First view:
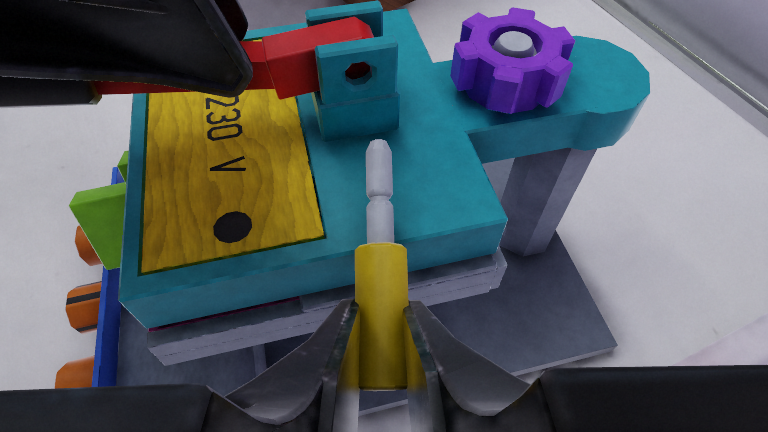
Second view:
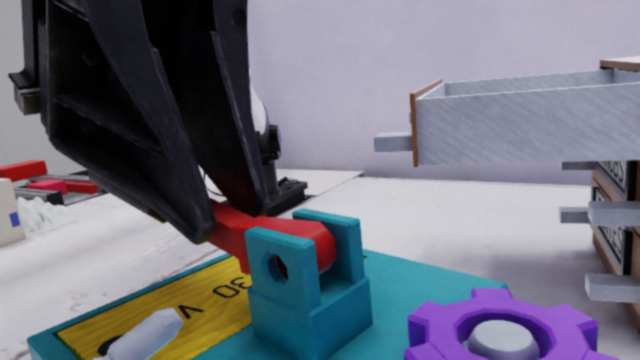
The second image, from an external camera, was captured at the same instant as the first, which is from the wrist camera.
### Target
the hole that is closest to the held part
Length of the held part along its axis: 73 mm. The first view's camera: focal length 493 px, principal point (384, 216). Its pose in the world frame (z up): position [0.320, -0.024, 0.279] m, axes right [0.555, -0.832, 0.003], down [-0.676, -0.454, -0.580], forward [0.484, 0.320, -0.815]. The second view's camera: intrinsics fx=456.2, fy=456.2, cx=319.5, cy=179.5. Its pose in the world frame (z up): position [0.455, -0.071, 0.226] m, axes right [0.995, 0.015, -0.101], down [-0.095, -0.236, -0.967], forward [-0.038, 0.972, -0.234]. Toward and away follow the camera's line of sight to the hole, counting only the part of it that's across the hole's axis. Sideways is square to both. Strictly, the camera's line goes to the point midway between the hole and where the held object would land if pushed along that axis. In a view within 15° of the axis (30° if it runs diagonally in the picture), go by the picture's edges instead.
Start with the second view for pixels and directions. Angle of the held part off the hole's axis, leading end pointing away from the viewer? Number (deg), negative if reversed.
-20
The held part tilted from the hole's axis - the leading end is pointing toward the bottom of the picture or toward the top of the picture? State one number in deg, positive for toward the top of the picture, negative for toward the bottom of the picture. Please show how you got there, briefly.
Leading end at (178, 314)
10 mm back along its center line: (144, 340)
If it were straight, that would be at (142, 332)
The difference has a component of 8.5 px toward the bottom of the picture
At about 3.99 px/mm, that's 8.5 / 3.99 = 2.1 mm
Its back end leans asin(2.1 / 10) = 12° that way, so its leading end points toward the top of the picture
Final answer: 12
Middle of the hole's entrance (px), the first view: (359, 76)
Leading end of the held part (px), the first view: (378, 142)
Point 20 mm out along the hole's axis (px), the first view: (371, 115)
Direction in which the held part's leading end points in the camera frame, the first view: [-0.02, -0.97, 0.25]
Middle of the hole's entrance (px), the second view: (274, 270)
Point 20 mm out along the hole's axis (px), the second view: (221, 297)
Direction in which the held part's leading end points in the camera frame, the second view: [0.73, -0.54, 0.41]
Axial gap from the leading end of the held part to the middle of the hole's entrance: 33.1 mm
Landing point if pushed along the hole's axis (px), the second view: (273, 268)
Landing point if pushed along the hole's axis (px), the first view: (357, 74)
